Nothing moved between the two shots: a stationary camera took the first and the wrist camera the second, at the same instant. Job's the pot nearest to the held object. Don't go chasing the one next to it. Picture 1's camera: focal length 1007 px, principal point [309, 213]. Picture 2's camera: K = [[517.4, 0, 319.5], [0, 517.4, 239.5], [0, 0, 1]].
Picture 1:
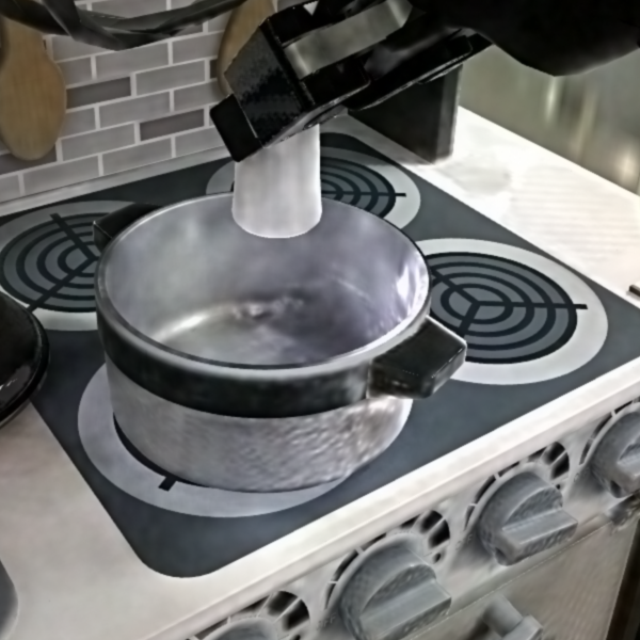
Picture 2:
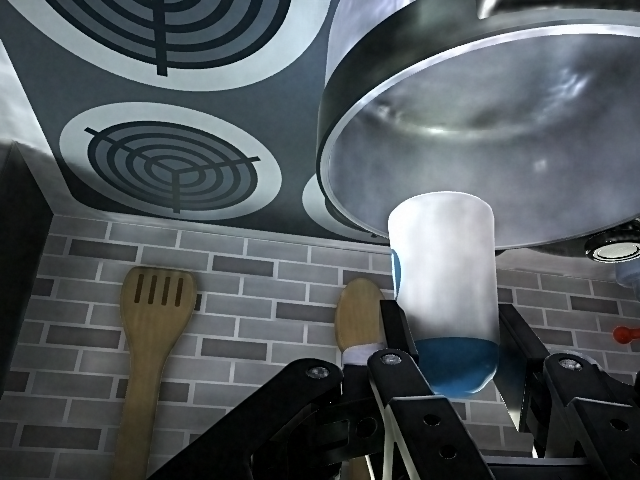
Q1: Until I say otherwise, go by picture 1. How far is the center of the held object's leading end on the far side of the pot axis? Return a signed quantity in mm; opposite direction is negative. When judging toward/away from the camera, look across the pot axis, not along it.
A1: 23.6
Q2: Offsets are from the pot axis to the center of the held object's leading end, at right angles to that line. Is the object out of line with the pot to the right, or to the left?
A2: right
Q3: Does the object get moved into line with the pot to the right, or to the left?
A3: left
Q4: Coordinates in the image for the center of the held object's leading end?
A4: [276, 218]
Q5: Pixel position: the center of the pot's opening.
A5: [264, 266]
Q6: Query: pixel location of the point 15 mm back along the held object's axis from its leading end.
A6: [277, 184]
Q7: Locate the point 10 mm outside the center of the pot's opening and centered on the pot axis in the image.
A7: [264, 243]
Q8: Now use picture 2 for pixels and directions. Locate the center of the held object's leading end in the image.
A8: [439, 213]
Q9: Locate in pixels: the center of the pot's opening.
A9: [509, 175]
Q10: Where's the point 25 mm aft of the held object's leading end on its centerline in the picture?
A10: [444, 283]
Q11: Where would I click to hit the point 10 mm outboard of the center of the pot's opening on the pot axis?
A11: [512, 203]
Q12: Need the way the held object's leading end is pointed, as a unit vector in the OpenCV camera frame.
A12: [0.03, -0.91, 0.41]
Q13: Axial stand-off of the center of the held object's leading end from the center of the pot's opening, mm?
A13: 7.2 mm
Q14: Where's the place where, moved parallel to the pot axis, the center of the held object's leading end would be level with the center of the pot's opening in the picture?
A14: [437, 194]
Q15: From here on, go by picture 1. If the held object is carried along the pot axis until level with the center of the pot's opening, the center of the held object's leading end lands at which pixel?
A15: [276, 234]
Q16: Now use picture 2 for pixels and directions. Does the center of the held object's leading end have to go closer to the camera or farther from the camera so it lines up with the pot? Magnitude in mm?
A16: 6.7 mm closer
